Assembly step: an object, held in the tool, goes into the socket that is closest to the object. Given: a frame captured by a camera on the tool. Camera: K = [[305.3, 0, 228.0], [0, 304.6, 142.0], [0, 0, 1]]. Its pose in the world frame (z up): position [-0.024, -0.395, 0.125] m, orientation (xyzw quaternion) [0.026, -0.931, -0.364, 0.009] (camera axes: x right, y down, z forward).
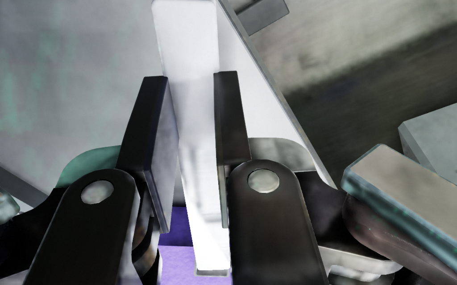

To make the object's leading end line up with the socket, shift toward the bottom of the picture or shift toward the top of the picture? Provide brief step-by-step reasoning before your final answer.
Leading end at (214, 263), socket at (211, 267)
Gap along the axis ≈ 16.9 mm
Pushed straight in, it lands at (213, 270)
Its miss has a component of 3.7 px toward the bottom of the picture
Scale that way ≈ 1.94 px/mm
Offset = 3.7 / 1.94 = 1.9 mm
Answer: up
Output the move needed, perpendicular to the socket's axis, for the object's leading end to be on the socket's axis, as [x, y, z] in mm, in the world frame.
[1.2, -0.4, -1.8]
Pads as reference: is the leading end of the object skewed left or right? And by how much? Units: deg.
1° left
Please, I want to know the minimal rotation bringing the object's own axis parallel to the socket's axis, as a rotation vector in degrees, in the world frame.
[-17, -1, -5]
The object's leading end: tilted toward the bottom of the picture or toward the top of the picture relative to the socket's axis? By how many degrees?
17° down
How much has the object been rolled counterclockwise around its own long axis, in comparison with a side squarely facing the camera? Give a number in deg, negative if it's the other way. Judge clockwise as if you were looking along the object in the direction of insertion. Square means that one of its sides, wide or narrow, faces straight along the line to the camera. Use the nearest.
-4
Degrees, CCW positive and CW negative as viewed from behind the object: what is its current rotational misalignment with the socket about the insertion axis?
5°
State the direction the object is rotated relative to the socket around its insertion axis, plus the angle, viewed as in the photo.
counterclockwise, 5°
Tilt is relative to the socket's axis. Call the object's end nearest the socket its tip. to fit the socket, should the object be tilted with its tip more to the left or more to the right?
left
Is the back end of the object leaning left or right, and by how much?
Left, 4°
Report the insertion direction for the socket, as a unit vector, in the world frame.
[0.00, 0.97, -0.23]
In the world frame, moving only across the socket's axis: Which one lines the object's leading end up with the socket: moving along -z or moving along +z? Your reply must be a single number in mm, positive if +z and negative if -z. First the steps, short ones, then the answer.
Move right ≈ -1.2 mm, along [-1.00, 0.00, -0.01]
Move toward the bottom of the picture ≈ -1.9 mm, along [-0.02, 0.23, 0.97]
z: -1.2 × -0.01 + -1.9 × 0.97 = -1.8 mm
Answer: -1.8
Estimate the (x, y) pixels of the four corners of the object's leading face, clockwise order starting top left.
(198, 257), (229, 255), (230, 269), (198, 272)
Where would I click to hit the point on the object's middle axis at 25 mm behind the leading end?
(211, 234)
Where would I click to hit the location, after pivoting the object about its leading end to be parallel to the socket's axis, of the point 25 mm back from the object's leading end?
(215, 250)
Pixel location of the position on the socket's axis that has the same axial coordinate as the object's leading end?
(212, 259)
